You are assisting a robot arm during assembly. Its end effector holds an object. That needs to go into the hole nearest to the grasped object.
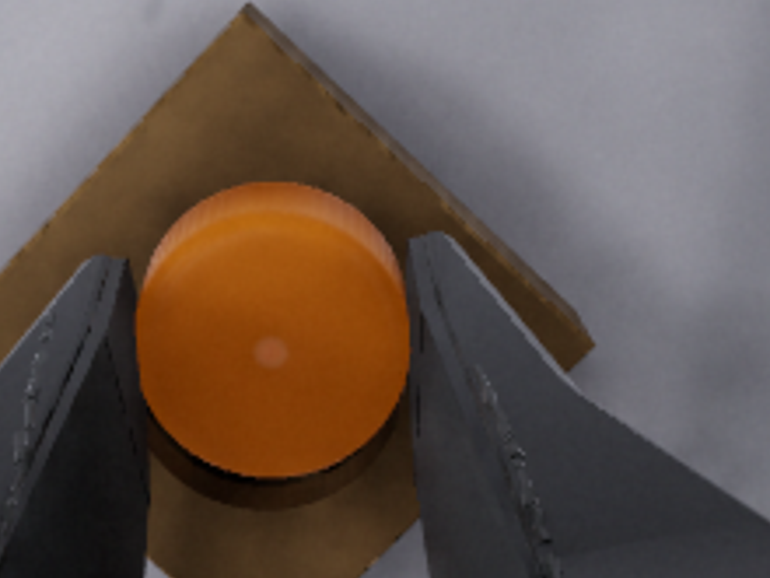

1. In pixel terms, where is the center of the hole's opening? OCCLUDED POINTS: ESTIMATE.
(265, 377)

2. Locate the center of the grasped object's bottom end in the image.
(273, 310)

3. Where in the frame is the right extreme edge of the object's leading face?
(406, 312)

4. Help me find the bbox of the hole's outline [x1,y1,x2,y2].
[126, 240, 405, 510]

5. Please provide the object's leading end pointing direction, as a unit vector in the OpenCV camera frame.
[0.05, -0.28, 0.96]

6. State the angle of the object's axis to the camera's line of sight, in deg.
16°

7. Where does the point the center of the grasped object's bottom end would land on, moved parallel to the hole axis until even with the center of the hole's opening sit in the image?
(274, 298)

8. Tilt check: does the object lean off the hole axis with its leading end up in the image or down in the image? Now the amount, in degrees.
up, 4°

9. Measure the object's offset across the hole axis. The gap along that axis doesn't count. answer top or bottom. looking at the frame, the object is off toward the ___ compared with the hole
top

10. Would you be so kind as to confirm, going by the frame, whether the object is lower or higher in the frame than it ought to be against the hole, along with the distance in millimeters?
Higher, 7 mm
